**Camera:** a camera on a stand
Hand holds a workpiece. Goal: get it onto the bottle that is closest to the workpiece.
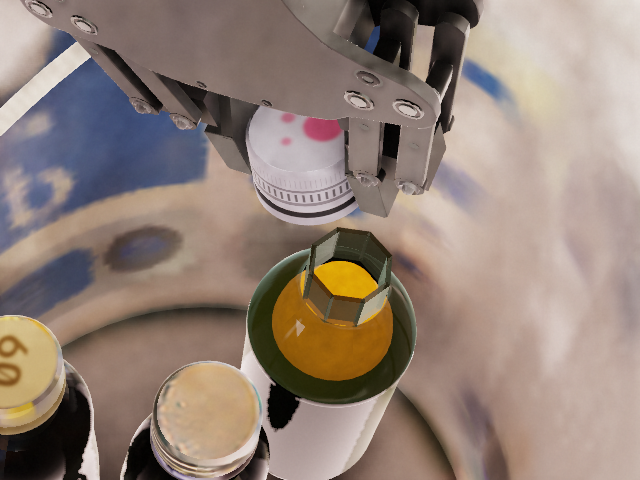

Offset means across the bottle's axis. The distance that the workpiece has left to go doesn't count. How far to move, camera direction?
1.4 mm toward the camera.

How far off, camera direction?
1.4 mm too far from the camera.

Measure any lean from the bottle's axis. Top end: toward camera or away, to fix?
toward

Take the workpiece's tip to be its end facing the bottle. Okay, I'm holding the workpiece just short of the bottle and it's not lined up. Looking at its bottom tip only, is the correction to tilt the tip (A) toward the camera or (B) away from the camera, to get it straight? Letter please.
B
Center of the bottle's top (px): [350, 264]
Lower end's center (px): [313, 177]
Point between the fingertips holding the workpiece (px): [315, 166]
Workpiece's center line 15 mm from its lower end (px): [307, 137]
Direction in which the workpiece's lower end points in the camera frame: [0.10, 0.59, 0.80]
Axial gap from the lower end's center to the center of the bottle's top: 34.6 mm
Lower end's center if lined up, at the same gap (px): [371, 198]
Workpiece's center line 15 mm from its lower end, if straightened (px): [321, 144]
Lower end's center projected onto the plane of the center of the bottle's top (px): [297, 244]
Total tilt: 15°
